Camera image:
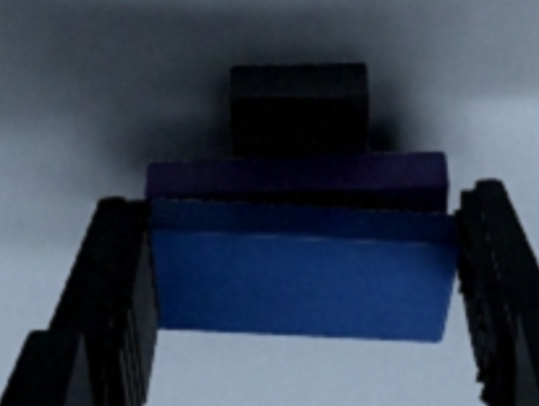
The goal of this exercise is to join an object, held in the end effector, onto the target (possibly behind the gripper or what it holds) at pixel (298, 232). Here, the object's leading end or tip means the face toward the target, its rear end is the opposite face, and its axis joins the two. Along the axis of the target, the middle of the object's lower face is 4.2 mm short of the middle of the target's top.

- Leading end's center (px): [298, 256]
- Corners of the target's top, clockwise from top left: [140, 194], [452, 183], [445, 267], [158, 277]
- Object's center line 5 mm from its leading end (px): [299, 279]
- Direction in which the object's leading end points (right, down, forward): [0.00, -0.61, 0.79]
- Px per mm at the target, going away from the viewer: 4.2
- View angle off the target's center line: 53°
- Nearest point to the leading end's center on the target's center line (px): [299, 256]
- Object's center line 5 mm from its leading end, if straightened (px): [299, 285]
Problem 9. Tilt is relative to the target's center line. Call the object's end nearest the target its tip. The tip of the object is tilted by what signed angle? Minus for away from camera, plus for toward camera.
-13°
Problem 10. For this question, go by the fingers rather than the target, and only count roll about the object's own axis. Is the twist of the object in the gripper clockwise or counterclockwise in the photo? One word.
clockwise
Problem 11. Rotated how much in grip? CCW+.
-7°
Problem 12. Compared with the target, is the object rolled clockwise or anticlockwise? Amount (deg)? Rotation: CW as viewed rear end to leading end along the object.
Clockwise, 7°
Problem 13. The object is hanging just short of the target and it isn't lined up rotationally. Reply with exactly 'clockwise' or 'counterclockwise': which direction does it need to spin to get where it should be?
counterclockwise
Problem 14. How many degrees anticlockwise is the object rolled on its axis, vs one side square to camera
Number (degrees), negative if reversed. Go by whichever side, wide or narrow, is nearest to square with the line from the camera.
-5
